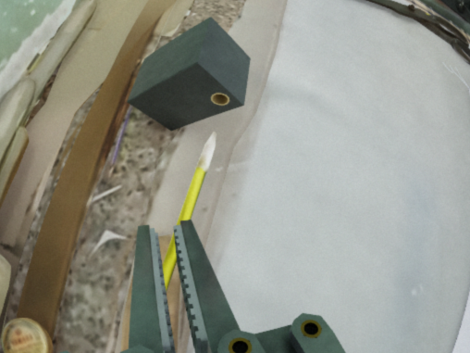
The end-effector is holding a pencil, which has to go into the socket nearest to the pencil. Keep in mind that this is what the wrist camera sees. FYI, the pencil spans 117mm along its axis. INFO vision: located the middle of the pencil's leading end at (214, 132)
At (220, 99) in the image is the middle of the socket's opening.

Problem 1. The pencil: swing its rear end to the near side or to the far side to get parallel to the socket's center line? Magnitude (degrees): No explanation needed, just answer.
0.7° to the far side
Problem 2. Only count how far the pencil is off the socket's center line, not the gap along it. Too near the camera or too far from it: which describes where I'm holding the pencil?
Too near the camera.
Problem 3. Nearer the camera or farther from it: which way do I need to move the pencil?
Farther from it.
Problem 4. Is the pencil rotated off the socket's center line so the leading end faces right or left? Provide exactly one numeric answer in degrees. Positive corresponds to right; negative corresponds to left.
7.3
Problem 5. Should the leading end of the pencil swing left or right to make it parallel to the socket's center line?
left
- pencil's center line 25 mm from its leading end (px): (200, 173)
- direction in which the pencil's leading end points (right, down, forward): [0.30, -0.90, 0.31]
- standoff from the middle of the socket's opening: 26.8 mm
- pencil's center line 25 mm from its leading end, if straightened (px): (206, 175)
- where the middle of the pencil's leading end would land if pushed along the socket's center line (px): (222, 94)
